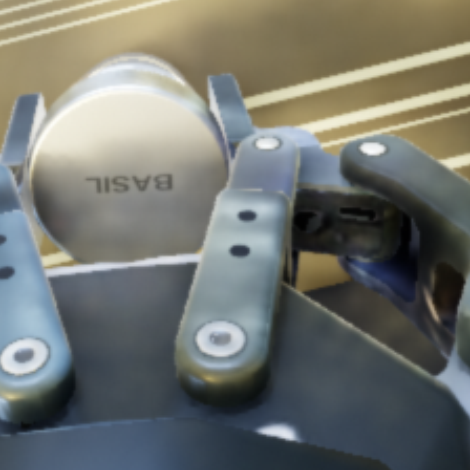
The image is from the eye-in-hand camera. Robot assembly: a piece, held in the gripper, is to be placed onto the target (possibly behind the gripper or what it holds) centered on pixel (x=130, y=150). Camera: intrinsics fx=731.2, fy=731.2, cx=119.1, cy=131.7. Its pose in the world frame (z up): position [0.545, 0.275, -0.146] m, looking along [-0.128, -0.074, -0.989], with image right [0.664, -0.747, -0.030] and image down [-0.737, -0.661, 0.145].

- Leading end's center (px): x=129, y=161
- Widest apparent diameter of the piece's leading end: 193 px
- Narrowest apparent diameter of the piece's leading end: 177 px
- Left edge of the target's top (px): x=46, y=150
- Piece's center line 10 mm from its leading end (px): x=129, y=179
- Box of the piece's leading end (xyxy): [33, 68, 226, 246]
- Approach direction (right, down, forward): [0.03, -0.14, 0.99]
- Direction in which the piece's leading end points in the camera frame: [0.03, -0.35, 0.94]
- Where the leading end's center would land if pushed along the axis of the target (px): x=130, y=150

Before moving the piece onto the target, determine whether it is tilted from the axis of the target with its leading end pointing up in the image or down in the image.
Up

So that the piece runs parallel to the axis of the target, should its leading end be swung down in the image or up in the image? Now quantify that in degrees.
Down, 12°

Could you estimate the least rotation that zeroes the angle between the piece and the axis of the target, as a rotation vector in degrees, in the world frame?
[-8, 9, 0]

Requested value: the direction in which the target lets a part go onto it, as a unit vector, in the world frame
[0.00, 0.00, -1.00]

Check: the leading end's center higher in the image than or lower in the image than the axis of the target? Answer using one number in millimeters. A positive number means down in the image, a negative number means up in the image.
0.0
